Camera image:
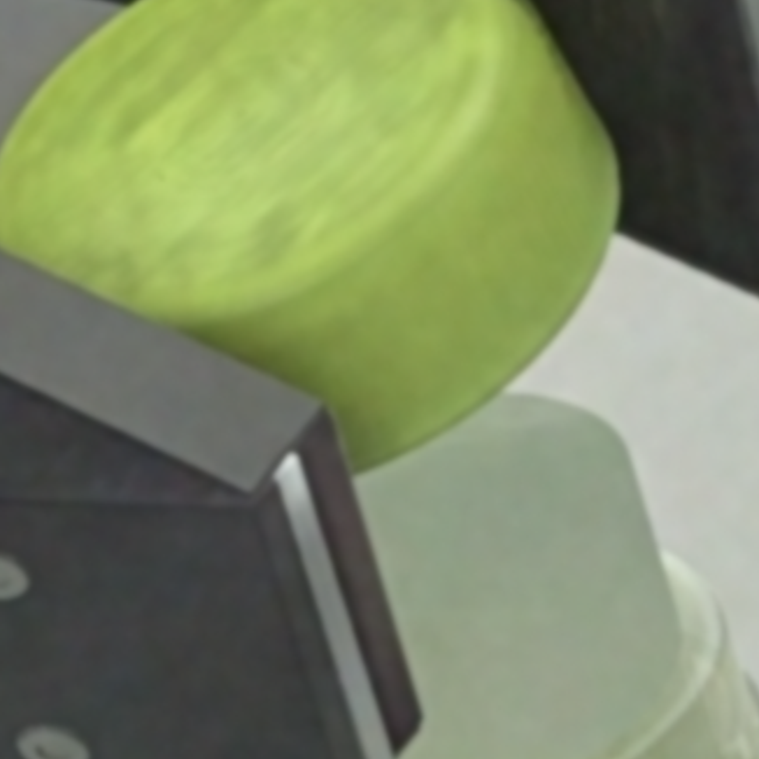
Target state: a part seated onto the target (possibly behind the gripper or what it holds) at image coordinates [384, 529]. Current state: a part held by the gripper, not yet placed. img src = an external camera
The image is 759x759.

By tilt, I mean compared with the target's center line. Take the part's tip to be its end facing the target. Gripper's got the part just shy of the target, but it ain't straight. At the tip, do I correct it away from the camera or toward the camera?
Toward
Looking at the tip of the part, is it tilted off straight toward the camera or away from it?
Away
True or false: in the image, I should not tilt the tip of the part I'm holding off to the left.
False
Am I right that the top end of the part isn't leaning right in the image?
Yes
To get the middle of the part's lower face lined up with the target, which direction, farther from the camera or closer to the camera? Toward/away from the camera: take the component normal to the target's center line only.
closer
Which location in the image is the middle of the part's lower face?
(335, 283)
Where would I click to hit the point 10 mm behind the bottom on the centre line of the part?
(254, 140)
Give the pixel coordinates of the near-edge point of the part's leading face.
(401, 459)
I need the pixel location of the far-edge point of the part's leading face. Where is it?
(273, 116)
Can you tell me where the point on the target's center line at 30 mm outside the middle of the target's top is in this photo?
(219, 17)
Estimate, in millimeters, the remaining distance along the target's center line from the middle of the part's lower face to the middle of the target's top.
13.7 mm
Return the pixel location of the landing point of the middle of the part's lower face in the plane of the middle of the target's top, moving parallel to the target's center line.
(408, 512)
